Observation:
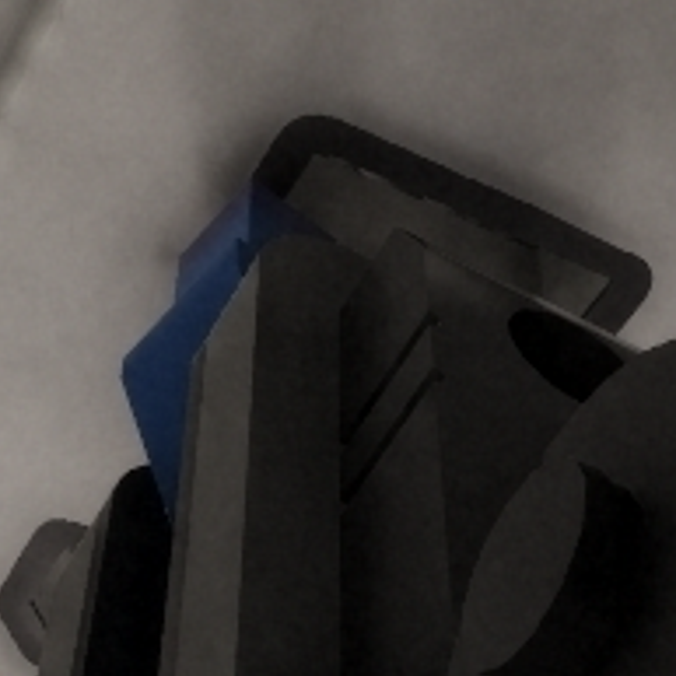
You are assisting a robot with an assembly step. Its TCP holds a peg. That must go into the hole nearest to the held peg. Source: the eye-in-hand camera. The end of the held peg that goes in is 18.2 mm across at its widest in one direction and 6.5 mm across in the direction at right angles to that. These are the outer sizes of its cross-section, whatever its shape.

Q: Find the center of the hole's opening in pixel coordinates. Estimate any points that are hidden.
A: (437,261)

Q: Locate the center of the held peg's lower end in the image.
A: (342,309)

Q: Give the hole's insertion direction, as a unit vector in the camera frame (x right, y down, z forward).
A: [0.02, -0.68, 0.73]

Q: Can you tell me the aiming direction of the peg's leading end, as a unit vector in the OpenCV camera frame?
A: [0.00, -0.56, 0.83]

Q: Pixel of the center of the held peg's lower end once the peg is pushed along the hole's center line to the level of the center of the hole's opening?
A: (343,265)

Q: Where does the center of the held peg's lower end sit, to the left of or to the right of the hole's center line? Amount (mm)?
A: Left, 5.3 mm

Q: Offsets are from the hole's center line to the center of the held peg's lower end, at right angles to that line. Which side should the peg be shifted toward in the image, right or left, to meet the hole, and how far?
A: Right, 5.3 mm

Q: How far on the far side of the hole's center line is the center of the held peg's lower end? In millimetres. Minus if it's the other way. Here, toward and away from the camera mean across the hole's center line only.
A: 0.2

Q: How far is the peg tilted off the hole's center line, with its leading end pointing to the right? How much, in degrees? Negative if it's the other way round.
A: -1.1

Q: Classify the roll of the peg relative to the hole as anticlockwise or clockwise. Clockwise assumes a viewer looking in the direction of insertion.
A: Clockwise

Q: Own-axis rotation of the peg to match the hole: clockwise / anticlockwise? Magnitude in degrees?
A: Anticlockwise, 11.4°

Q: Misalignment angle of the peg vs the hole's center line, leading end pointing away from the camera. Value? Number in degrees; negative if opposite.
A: 9.0

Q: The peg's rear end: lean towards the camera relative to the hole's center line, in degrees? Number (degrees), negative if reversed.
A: 9.0
